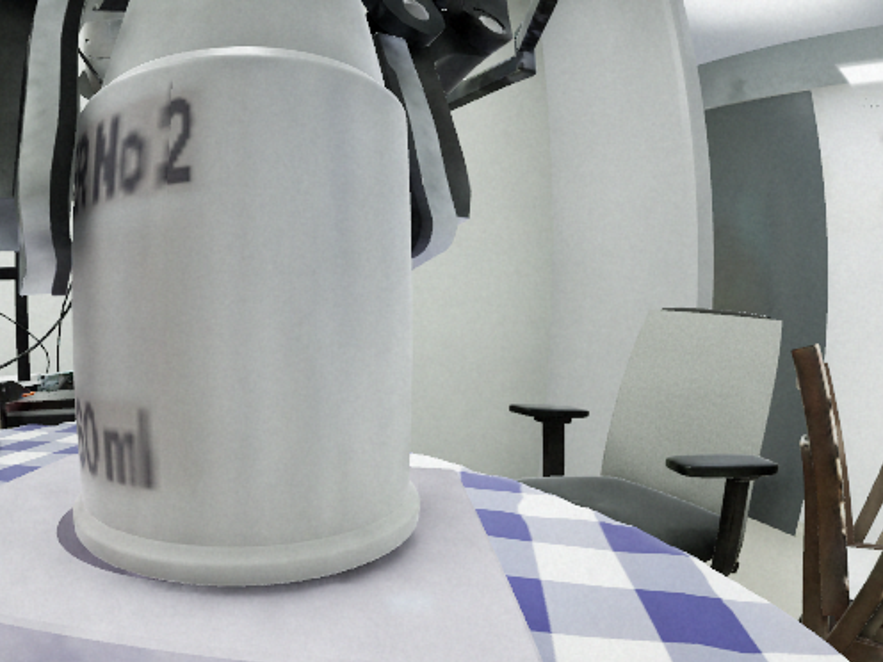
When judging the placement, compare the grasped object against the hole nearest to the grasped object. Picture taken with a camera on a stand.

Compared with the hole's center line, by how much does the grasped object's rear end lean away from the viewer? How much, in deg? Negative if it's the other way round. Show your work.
If it were straight, the grasped object would be seen about 73° from end-on
It's seen about 69° from end-on
Its rear end leans 73 - 69 = 4° toward the viewer, so its bottom points away from the viewer
Answer: -4
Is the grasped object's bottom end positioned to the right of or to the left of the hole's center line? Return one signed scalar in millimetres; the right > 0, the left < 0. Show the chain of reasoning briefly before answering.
Bottom at [246, 504], hole at [226, 510]
Gap along the axis ≈ 1.9 mm
Pushed straight in, it lands at [246, 517]
Its miss has a component of 19.8 px to the right
Scale that way ≈ 7.24 px/mm
Offset = 19.8 / 7.24 = 2.7 mm
Answer: +2.7
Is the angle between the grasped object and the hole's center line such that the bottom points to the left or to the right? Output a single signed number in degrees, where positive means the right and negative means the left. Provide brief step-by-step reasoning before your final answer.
Bottom at [246, 504]
50 mm back along its center line: [242, 122]
If it were straight, that would be at [246, 129]
The difference has a component of 4.8 px to the left
At about 8.02 px/mm, that's 4.8 / 8.02 = 0.6 mm
Its rear end leans asin(0.6 / 50) = 1° that way, so its bottom points to the right
Answer: +1
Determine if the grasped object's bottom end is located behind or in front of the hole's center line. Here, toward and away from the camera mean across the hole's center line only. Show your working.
Bottom at [246, 504], hole at [226, 510]
Gap along the axis ≈ 1.9 mm
Pushed straight in, it lands at [246, 517]
Its miss has a component of 7.7 px toward the viewer
Scale that way ≈ 2.25 px/mm
Offset = 7.7 / 2.25 = 3.4 mm
Answer: In front
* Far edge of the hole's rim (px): [227, 470]
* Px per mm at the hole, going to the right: 7.1
